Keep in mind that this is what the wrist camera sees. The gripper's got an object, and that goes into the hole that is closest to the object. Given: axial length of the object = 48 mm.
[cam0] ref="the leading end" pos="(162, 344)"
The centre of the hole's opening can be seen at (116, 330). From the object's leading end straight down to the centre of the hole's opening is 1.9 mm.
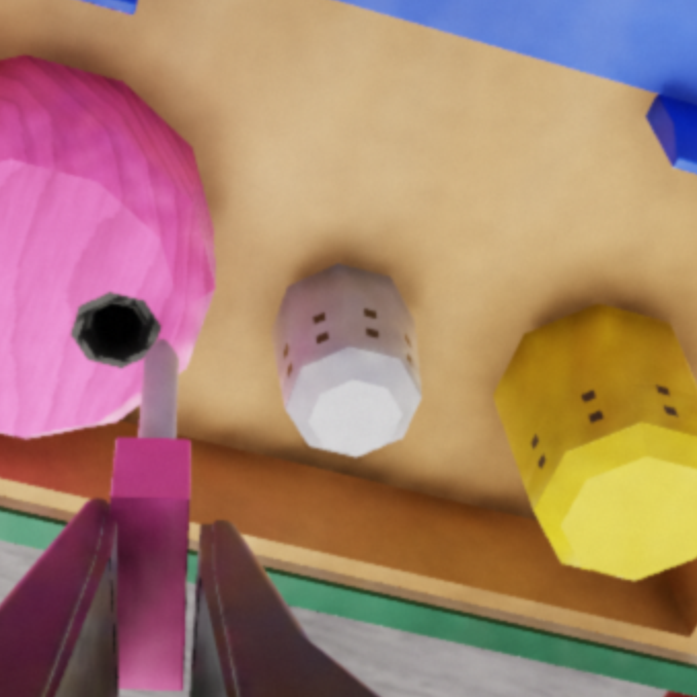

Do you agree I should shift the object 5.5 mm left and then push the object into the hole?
Not yet. Swing the object's rear end 5 deg away from the camera, pivoting on its leading end. Then make that move, and slide it straight in.

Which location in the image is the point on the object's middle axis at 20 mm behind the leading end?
(157, 434)

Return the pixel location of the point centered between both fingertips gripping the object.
(151, 500)

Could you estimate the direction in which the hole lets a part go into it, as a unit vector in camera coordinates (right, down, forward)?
[0.00, -0.55, 0.83]

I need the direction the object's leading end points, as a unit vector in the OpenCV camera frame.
[0.01, -0.47, 0.88]

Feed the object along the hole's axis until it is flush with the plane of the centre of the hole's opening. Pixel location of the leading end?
(162, 335)
